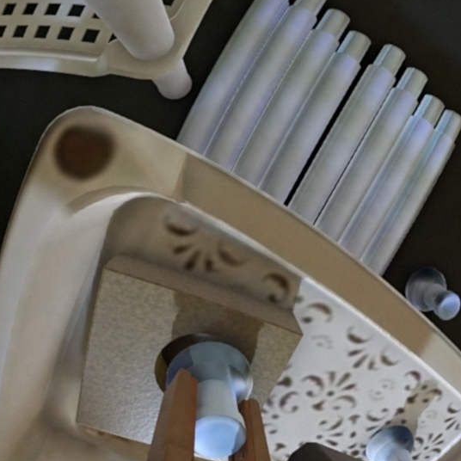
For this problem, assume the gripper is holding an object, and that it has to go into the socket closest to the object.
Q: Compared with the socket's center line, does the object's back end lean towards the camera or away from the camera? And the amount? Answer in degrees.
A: 0.5 degrees towards
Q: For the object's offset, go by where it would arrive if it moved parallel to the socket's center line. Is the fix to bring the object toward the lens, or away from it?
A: Away from the lens, 2.5 mm.
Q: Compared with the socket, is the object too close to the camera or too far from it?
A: Too close
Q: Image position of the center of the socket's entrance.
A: (199, 373)
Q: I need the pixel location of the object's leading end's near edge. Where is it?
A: (211, 341)
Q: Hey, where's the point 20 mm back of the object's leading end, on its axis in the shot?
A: (213, 411)
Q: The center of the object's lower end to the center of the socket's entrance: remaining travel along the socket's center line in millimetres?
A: 7.2 mm
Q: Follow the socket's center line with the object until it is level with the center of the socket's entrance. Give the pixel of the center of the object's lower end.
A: (209, 369)
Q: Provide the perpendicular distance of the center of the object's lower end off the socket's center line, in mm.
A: 4.8
